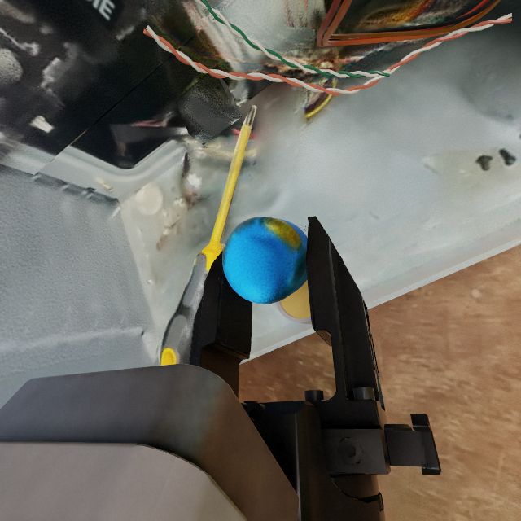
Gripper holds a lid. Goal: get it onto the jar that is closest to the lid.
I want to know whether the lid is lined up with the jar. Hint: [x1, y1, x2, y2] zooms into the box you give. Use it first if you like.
[200, 150, 380, 330]
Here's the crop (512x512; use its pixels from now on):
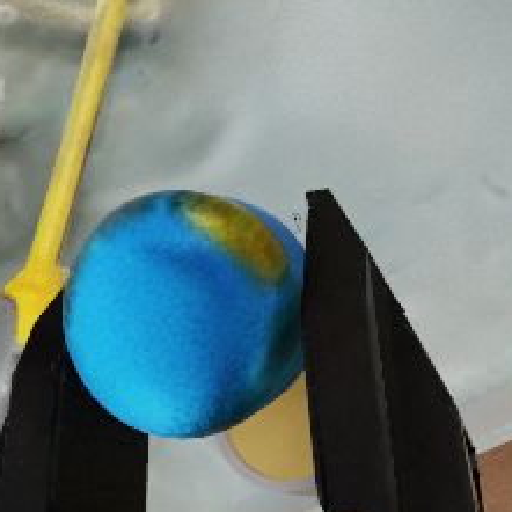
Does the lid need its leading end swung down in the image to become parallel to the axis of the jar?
Yes
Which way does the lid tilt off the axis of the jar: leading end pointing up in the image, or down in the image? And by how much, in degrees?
Up, 9°
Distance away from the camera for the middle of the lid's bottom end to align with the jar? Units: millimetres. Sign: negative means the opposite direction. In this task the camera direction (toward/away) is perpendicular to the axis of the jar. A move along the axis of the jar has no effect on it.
-3.7
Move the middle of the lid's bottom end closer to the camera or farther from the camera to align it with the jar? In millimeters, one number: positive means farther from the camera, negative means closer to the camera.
-3.7
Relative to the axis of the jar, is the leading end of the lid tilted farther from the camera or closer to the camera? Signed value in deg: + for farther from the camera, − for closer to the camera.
3
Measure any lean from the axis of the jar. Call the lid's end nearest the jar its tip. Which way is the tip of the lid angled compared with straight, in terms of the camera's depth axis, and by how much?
Away from the camera, 3°
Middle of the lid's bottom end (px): (212, 307)
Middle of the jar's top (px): (281, 416)
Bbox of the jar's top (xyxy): [211, 342, 356, 492]
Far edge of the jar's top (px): (212, 405)
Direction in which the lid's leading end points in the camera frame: [0.35, -0.07, 0.94]
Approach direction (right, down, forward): [0.39, 0.10, 0.92]
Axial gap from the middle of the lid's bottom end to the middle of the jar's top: 33.0 mm
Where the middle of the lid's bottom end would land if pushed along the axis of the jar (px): (273, 326)
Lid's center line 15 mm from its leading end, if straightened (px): (174, 296)
